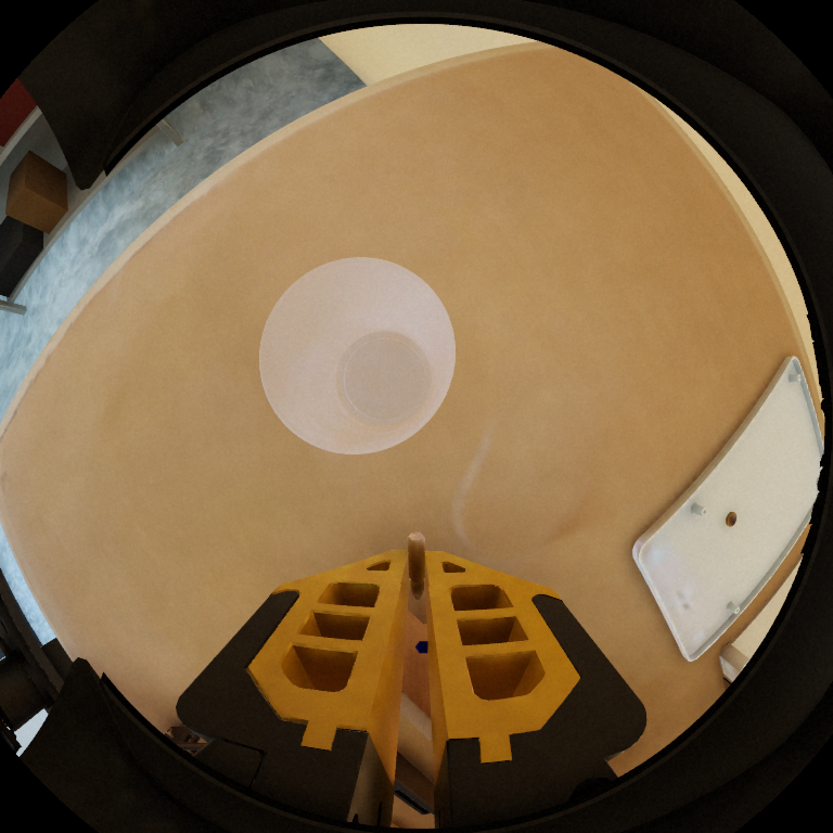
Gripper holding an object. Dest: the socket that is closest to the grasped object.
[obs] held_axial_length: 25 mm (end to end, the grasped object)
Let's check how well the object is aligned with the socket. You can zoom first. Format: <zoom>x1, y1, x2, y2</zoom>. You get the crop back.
<zoom>320, 500, 500, 680</zoom>
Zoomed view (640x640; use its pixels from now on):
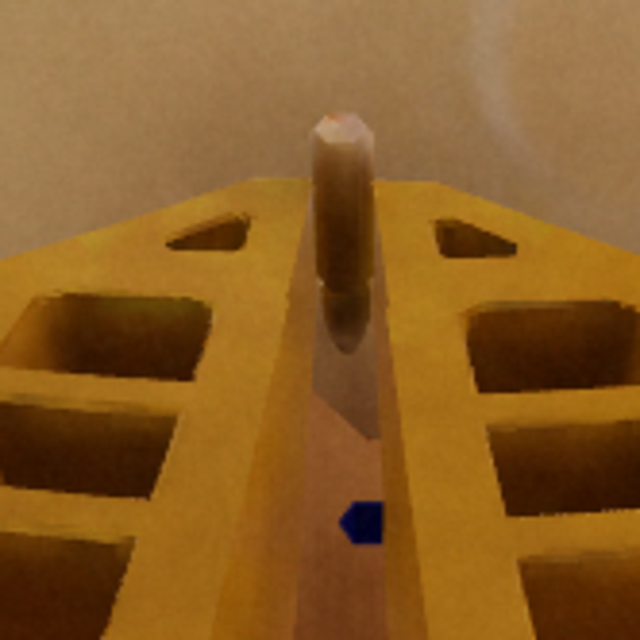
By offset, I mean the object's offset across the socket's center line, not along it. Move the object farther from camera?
No
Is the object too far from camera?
Yes
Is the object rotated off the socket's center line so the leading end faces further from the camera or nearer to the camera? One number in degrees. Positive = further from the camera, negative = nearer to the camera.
1
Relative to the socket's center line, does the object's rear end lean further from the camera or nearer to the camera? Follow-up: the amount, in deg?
Nearer, 1°
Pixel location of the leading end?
[347, 347]
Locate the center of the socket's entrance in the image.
[369, 522]
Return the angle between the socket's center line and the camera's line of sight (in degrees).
31°
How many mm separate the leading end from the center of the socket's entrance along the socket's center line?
24.0 mm
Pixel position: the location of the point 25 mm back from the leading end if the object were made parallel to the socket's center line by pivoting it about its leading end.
[348, 125]
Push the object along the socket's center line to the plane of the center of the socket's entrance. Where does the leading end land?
[347, 497]
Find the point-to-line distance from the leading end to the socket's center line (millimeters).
3.6 mm
